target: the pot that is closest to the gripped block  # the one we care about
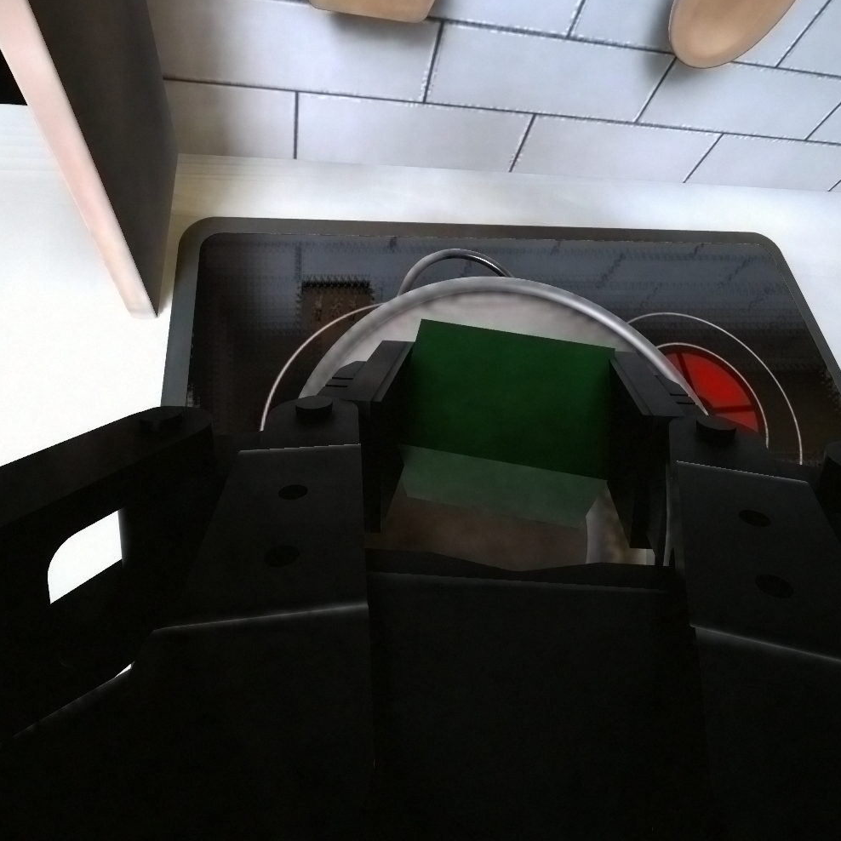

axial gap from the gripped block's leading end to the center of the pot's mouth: 9.7 mm
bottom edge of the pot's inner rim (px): (542,773)
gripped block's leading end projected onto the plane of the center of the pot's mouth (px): (489,467)
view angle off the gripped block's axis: 19 degrees
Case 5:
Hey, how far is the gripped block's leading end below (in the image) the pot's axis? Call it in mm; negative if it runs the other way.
-2.1
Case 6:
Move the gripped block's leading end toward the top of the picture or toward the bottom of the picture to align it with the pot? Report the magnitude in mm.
2.1 mm down
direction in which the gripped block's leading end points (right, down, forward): [0.00, 0.56, 0.83]
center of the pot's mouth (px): (528,478)
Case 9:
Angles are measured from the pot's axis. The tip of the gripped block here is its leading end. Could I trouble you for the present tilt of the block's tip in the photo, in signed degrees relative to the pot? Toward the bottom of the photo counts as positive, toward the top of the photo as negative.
+2°
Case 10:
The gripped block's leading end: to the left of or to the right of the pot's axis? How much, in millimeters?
10.2 mm left
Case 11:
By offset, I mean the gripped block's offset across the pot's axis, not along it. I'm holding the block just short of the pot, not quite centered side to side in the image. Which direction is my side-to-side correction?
Rightward.
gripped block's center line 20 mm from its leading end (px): (503,424)
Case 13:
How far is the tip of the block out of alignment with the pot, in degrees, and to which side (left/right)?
15 degrees, right
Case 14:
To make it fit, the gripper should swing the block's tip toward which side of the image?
Left
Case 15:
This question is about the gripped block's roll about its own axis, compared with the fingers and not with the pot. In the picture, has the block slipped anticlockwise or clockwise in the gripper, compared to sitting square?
clockwise
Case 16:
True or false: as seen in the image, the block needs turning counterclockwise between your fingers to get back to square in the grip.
True
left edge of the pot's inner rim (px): (290,461)
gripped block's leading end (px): (500,456)
